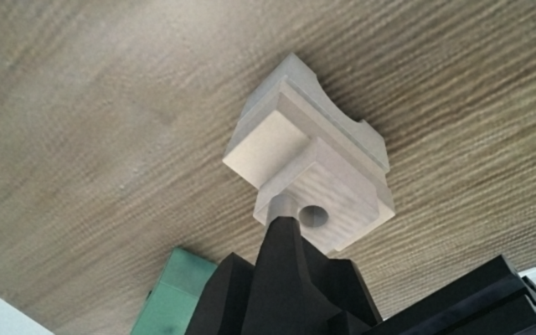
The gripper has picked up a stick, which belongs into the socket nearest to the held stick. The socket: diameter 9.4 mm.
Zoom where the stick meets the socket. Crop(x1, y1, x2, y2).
crop(220, 140, 360, 280)
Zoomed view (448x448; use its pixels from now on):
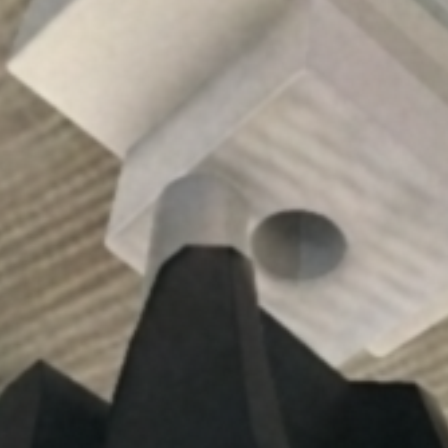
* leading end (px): (201, 210)
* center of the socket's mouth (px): (297, 250)
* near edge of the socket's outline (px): (302, 213)
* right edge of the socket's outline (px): (346, 256)
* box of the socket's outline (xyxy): [250, 213, 345, 286]
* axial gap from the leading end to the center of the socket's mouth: 2.0 mm
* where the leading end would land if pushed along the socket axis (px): (203, 198)
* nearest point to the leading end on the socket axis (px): (297, 263)
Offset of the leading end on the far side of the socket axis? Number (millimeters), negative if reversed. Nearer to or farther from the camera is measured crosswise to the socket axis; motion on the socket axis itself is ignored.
-5.4
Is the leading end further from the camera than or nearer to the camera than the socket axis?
nearer
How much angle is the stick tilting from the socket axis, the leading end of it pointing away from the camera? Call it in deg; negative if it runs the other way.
3
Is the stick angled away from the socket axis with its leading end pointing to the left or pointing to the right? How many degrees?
2 degrees left
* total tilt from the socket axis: 4 degrees
